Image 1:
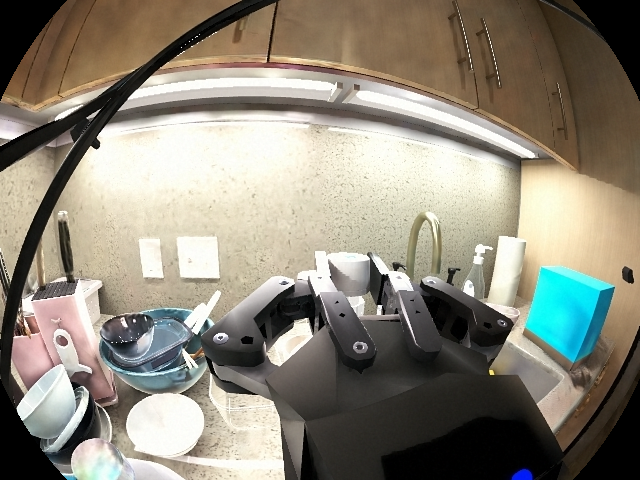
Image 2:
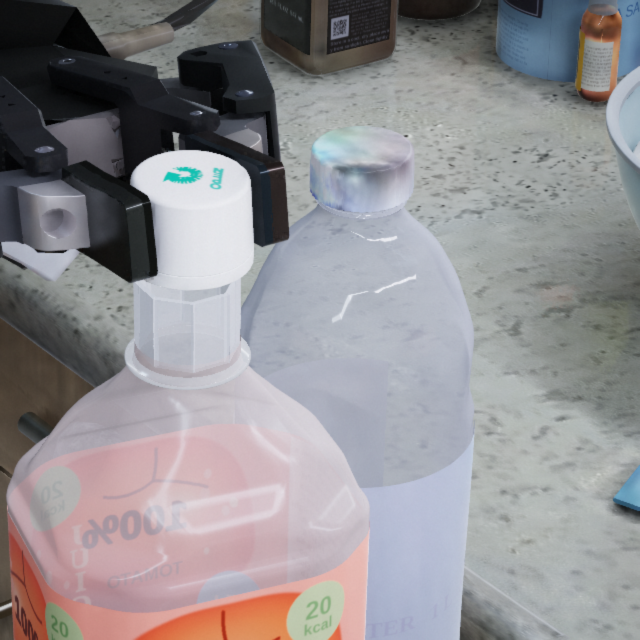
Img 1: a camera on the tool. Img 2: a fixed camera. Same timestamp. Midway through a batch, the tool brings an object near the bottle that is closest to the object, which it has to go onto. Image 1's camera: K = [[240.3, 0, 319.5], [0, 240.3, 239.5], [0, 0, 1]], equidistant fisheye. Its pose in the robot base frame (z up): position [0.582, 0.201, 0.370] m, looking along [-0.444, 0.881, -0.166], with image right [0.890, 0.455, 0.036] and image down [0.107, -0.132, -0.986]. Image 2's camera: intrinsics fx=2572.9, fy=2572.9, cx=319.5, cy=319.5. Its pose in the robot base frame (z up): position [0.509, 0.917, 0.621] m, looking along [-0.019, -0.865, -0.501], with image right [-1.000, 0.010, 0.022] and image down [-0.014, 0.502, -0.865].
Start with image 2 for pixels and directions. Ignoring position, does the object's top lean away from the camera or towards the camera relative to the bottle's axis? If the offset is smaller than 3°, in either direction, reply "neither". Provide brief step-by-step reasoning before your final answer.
Bottom at (189, 257)
20 mm back along its center line: (190, 188)
If it were straight, that would be at (188, 186)
The difference has a component of 1.3 px towards the camera
At about 1.85 px/mm, that's 1.3 / 1.85 = 0.7 mm
Its top leans asin(0.7 / 20) = 2° that way, so its bottom points away from the camera
So: neither
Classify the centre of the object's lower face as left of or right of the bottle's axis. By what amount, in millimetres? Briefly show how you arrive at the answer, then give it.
Bottom at (189, 257), bottle at (187, 278)
Gap along the axis ≈ 7.0 mm
Pushed straight on, it lands at (189, 281)
Its miss has a component of 2.0 px right
Scale that way ≈ 3.95 px/mm
Offset = 2.0 / 3.95 = 0.5 mm
So: right, 0.5 mm
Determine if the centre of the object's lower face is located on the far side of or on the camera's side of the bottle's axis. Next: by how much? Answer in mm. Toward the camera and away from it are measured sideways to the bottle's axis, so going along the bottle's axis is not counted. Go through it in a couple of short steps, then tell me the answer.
Image 2: bottom at (189, 257), bottle at (187, 278)
Image 1: bottom at (346, 289), bottle at (345, 299)
Let g be the gap along the axis, d the offset away from image 2's camera, and s the offset to the right in image 2
s ≈ 0.5 mm
In image 2 it looks 5.2 mm out along the axis: 0.87 g + 0.49 d = 5.2
In image 1 it looks 7.2 mm out along the axis: 0.92 g - 0.38 d + 0.12 s = 7.2
Solving: g = 7.0 mm, d = -1.8 mm
So: camera's side, 1.8 mm
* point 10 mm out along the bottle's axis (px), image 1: (346, 285)
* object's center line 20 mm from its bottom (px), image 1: (347, 260)
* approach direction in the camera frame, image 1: [-0.04, 0.99, 0.17]
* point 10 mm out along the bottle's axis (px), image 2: (186, 243)
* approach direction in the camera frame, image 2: [-0.02, 0.86, 0.50]
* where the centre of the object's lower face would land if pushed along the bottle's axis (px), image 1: (345, 298)
